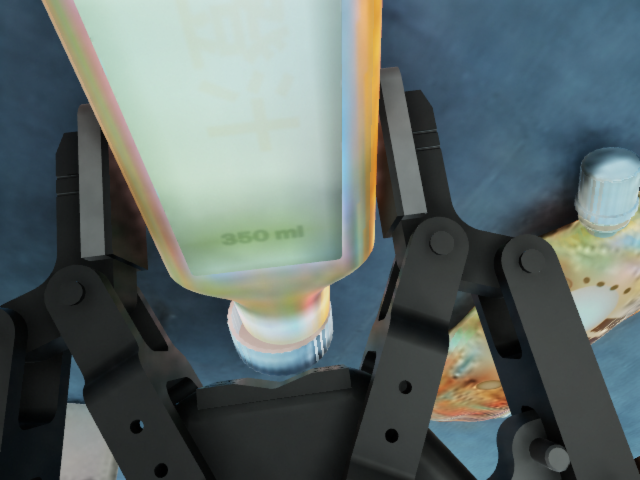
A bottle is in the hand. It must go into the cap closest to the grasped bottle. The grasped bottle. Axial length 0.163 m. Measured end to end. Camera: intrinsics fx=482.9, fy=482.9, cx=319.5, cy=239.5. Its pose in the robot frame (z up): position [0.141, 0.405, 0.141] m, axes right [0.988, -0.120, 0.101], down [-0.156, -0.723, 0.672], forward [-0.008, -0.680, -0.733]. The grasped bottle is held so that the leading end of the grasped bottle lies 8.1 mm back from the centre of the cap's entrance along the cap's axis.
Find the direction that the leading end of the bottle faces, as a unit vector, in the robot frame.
[-0.05, -1.00, -0.08]

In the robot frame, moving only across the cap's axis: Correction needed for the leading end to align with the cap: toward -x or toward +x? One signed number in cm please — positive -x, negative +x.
0.30

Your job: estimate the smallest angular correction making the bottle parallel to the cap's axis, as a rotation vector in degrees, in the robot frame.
[-4, 0, 0]

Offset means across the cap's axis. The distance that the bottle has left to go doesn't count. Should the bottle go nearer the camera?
No

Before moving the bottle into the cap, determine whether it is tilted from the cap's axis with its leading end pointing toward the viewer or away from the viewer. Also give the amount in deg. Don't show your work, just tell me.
Away, 4°

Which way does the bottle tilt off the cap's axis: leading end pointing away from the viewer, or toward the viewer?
Away

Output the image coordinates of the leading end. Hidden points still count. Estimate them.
(284, 305)

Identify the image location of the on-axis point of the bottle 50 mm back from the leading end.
(265, 206)

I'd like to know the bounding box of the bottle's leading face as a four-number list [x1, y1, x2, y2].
[240, 270, 329, 344]

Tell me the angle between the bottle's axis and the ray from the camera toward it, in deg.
36°

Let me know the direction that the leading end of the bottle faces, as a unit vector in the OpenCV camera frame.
[0.06, 0.68, 0.73]

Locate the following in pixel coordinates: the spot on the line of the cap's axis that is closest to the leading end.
(276, 295)

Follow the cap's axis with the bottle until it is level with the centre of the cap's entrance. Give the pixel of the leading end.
(287, 318)

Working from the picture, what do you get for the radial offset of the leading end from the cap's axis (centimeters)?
0.61 cm

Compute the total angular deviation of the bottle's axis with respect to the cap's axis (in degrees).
4°
